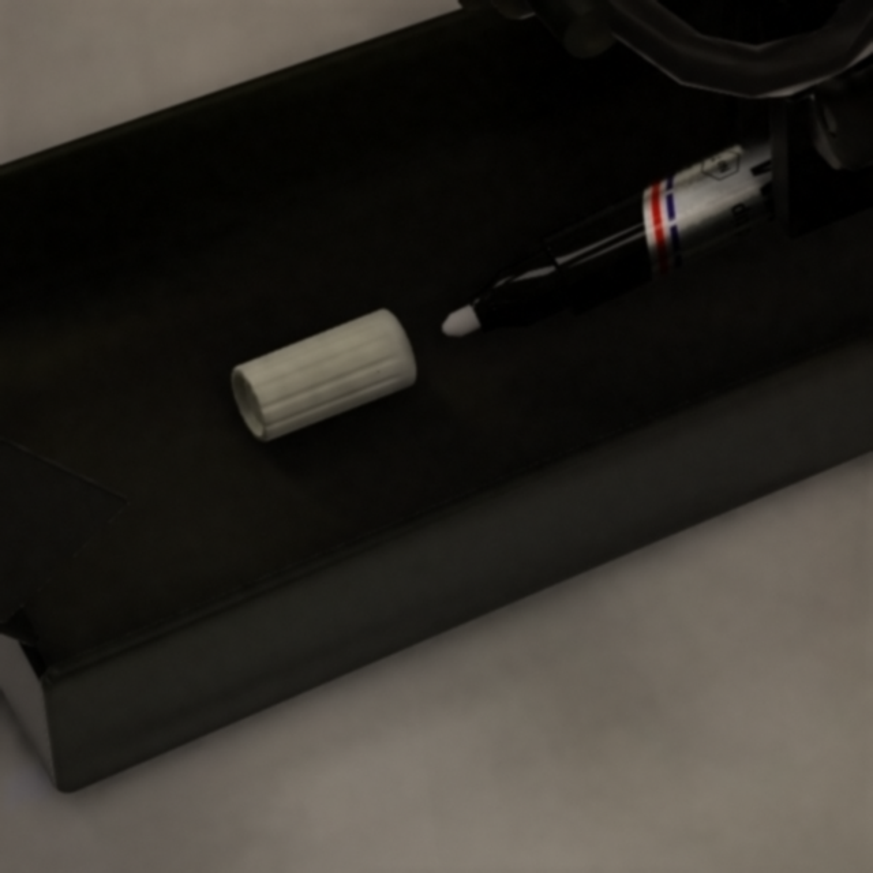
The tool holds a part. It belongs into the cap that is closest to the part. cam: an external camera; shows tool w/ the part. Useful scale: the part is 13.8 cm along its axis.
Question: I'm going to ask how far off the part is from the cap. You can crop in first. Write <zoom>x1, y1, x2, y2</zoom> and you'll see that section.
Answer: <zoom>320, 190, 650, 520</zoom>
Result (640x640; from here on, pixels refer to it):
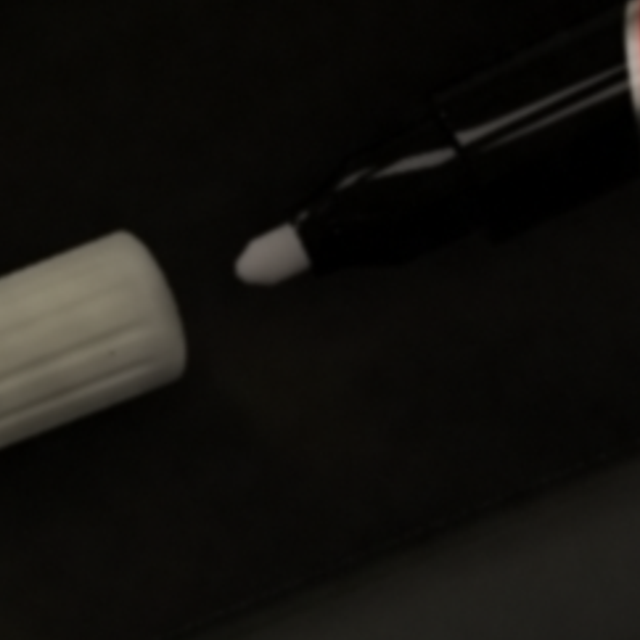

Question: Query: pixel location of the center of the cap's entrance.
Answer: (150, 305)

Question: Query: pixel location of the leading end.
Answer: (236, 275)

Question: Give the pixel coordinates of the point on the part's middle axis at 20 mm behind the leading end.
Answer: (444, 175)

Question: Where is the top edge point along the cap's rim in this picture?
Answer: (125, 241)

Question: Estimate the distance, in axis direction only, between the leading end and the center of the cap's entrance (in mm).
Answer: 8

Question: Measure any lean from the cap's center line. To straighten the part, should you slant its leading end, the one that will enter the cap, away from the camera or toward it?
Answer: toward

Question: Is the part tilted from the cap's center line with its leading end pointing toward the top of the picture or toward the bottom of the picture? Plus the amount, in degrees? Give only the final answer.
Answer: 4° down

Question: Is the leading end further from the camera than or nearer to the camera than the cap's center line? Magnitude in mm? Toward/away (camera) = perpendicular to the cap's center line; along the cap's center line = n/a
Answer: 0 mm
